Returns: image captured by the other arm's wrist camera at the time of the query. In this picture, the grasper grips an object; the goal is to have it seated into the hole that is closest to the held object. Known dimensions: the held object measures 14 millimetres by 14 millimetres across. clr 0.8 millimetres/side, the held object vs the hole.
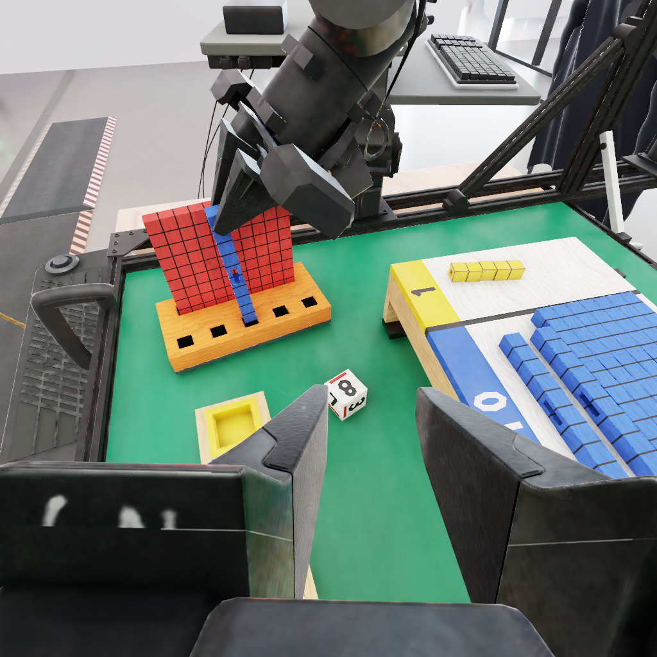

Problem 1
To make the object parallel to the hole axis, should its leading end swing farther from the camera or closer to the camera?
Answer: Closer
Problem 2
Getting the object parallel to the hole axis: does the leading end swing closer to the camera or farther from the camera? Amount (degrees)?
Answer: 4.3° closer
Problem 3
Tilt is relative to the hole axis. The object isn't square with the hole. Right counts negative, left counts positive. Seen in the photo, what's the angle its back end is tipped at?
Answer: 4.2°
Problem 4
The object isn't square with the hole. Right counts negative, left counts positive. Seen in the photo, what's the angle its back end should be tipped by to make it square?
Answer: -4.2°
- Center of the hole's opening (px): (250, 320)
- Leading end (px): (249, 316)
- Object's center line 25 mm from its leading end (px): (244, 302)
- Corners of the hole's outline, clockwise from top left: (241, 317), (254, 313), (259, 322), (245, 327)
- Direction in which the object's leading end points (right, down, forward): [0.05, 0.60, 0.80]
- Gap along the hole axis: 3.3 mm
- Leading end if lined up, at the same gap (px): (249, 318)
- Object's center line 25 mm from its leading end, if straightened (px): (246, 300)
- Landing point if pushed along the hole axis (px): (249, 319)
